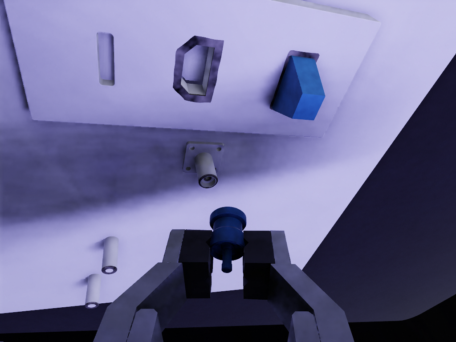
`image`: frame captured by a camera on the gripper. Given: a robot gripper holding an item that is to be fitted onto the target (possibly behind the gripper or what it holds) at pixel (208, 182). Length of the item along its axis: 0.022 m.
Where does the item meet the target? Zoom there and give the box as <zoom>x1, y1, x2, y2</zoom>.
<zoom>140, 140, 290, 290</zoom>
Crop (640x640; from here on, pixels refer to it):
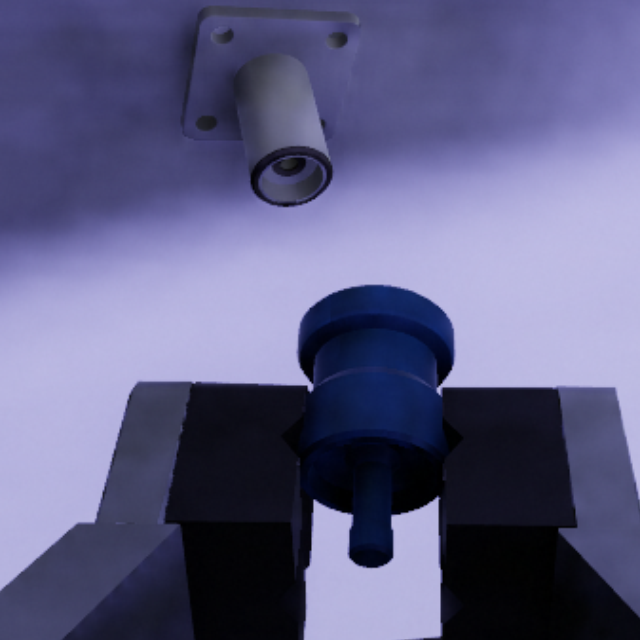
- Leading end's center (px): (376, 331)
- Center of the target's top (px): (292, 179)
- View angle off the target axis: 46 degrees
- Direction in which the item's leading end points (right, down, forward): [0.02, -0.69, 0.72]
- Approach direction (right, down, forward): [-0.20, -0.68, 0.70]
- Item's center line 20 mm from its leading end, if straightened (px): (429, 533)
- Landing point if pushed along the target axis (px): (332, 162)

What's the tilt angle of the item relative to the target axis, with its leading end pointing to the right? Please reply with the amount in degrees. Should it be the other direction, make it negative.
13

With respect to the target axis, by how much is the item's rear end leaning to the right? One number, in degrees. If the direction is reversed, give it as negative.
-13

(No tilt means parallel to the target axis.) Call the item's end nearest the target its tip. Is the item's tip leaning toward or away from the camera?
It's leaning away from the camera.

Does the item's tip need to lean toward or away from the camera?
It needs to lean toward the camera.

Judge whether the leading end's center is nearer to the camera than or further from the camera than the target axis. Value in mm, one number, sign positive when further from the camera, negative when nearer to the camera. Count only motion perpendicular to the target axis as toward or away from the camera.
-1.1
